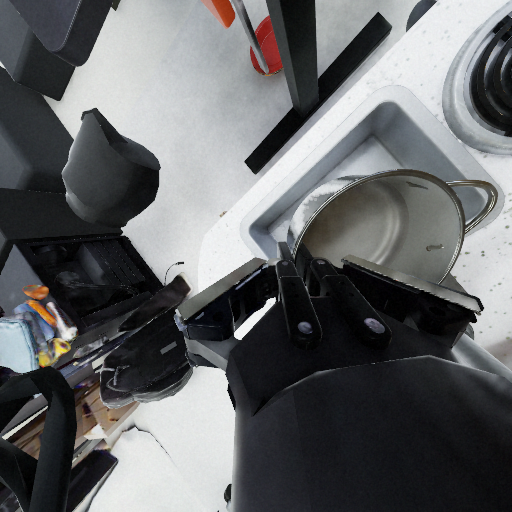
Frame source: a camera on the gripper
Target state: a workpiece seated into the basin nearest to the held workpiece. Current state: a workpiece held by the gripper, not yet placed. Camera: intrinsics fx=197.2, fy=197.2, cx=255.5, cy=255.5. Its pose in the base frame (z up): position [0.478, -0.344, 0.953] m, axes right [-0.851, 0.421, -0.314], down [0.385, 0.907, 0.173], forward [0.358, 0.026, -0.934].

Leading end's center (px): (340, 235)
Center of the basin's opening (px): (346, 220)
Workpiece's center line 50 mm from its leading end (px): (367, 256)
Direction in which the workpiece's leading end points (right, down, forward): [-0.05, -0.44, 0.89]
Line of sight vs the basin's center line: 6 deg
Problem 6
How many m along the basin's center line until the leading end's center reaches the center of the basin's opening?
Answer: Unclear when looking along the axis: probably 0.0400 to 0.0690 m. A side view would help.
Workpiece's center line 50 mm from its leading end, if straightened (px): (346, 240)
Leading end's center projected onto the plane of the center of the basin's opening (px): (337, 232)
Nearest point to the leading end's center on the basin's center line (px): (352, 220)
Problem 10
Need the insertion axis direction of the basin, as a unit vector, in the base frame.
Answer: [0.00, 0.00, -1.00]
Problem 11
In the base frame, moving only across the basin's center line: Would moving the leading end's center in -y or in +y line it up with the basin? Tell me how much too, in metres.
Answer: -y, 0.0095 m
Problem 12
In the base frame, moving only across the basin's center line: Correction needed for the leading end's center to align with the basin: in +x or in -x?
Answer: -x
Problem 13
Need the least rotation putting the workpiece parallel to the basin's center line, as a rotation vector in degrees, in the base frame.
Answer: [24, 11, 0]
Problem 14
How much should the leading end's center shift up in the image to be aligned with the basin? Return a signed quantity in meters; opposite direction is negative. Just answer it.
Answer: 0.0154
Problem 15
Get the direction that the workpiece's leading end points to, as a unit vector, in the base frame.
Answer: [0.19, -0.40, -0.90]
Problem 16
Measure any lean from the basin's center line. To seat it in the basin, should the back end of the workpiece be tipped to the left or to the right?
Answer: left
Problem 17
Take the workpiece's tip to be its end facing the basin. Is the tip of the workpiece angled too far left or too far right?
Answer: Too far left
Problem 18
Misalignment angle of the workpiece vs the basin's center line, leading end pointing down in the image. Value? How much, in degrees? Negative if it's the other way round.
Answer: -16
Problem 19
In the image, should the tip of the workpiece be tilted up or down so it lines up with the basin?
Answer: down
